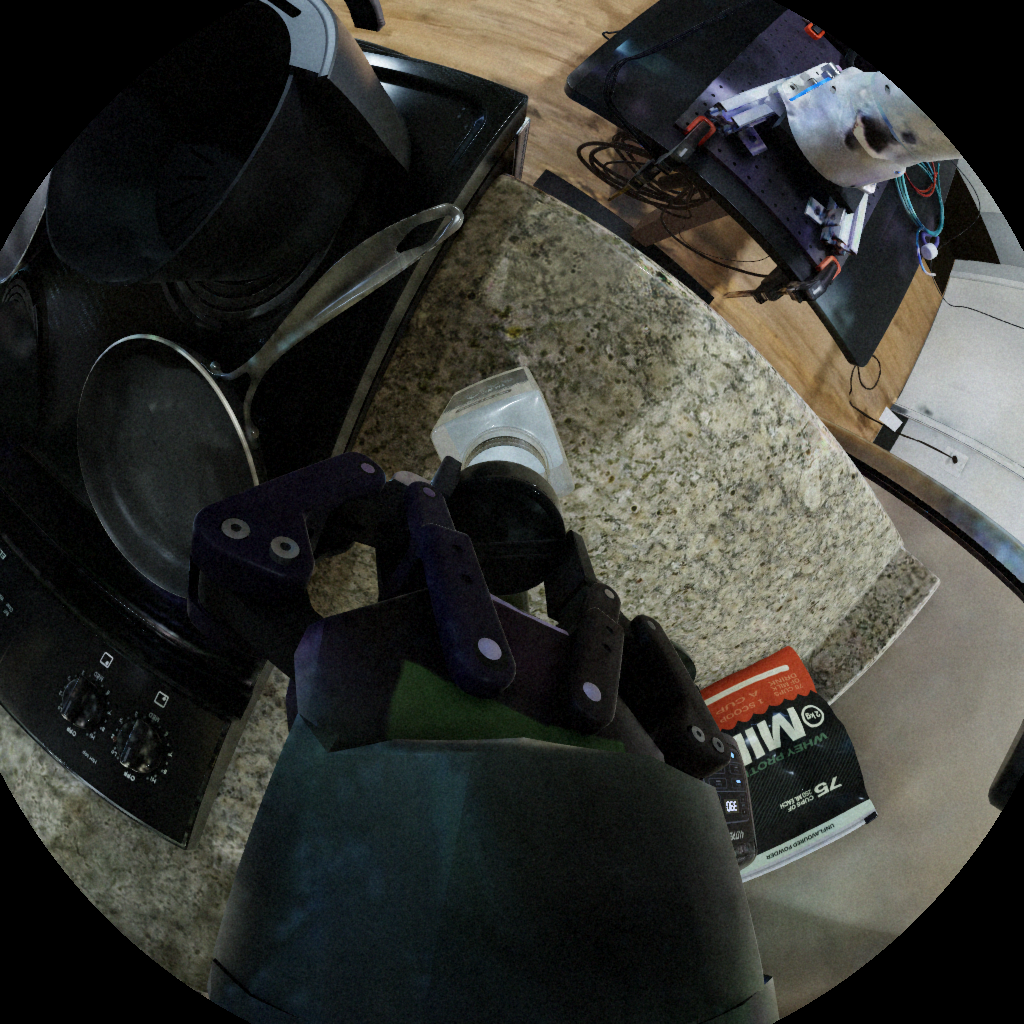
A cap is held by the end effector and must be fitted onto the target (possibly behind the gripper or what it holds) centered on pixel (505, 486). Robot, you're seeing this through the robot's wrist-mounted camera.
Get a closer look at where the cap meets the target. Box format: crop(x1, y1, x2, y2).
crop(380, 360, 630, 610)
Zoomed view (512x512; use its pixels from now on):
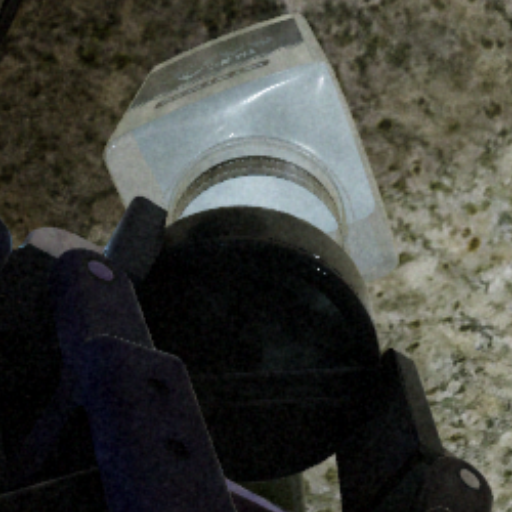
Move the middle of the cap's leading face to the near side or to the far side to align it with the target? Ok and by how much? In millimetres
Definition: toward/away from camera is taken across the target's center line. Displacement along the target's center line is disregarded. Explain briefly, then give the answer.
Leading end at x=243, y=326, target at x=256, y=259
Gap along the axis ≈ 42.4 mm
Pushed straight on, it lands at x=244, y=247
Its miss has a component of 12.2 px to the near side
Scale that way ≈ 3.54 px/mm
Offset = 12.2 / 3.54 = 3.4 mm
=> 3.4 mm to the far side
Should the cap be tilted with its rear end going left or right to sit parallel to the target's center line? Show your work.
Leading end at x=243, y=326
10 mm back along its center line: x=240, y=350
If it were straight, that would be at x=243, y=350
The difference has a component of 2.5 px left
At about 5.0 px/mm, that's 2.5 / 5.0 = 0.5 mm
Its rear end leans asin(0.5 / 10) = 3° that way, so its leading end points right
=> Right
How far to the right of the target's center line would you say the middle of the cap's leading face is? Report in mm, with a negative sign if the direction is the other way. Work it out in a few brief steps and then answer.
Leading end at x=243, y=326, target at x=256, y=259
Gap along the axis ≈ 42.4 mm
Pushed straight on, it lands at x=244, y=247
Its miss has a component of 12.3 px left
Scale that way ≈ 3.87 px/mm
Offset = 12.3 / 3.87 = 3.2 mm
=> -3.2
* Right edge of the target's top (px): x=350, y=258
